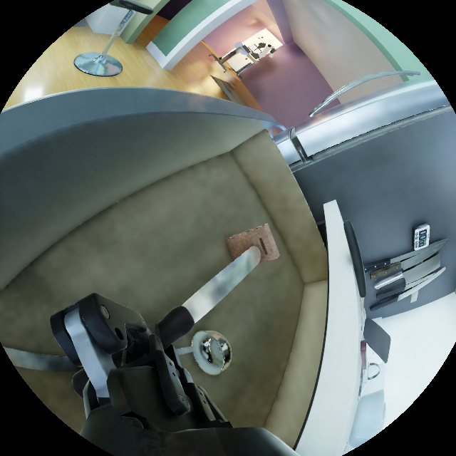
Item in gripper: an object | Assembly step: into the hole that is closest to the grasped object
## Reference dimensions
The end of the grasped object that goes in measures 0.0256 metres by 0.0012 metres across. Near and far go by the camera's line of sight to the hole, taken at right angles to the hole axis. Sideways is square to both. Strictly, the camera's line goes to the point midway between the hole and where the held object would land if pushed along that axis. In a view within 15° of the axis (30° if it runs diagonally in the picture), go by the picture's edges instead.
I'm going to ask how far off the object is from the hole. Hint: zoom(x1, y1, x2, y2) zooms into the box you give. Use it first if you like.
zoom(180, 200, 280, 300)
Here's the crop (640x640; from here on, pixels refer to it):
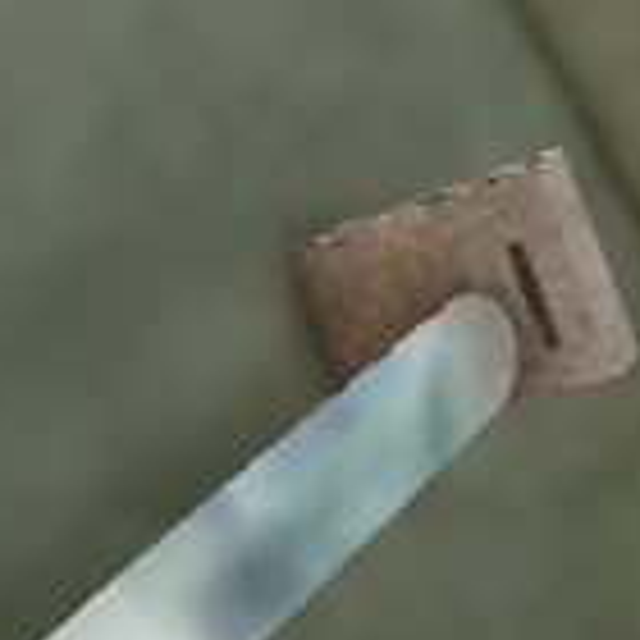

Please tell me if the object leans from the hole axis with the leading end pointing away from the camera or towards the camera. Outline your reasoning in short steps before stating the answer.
If it were straight, the object would be seen about 32° from end-on
It's seen about 38° from end-on
Its tail end leans 38 - 32 = 6° away from the camera, so its leading end points towards the camera
Answer: Towards

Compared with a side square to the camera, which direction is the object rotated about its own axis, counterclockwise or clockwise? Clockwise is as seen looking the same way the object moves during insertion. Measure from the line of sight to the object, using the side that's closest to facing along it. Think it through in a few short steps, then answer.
Across its leading end, its midline runs from (499, 301) to (518, 345)
Square to the camera, that would run from (492, 305) to (525, 341)
So it's rolled about 24° clockwise
Answer: Clockwise

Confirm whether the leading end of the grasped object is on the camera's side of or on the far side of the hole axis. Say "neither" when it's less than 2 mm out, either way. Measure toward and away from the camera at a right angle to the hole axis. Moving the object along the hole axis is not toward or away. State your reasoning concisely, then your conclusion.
Leading end at (509, 323), hole at (534, 299)
Gap along the axis ≈ 1.1 mm
Pushed straight in, it lands at (510, 321)
Its miss has a component of 33.1 px away from the camera
Scale that way ≈ 3.55 px/mm
Offset = 33.1 / 3.55 = 9.3 mm
Answer: Far side
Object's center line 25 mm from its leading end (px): (458, 370)
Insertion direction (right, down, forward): [0.54, -0.26, 0.80]
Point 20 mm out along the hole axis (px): (501, 330)
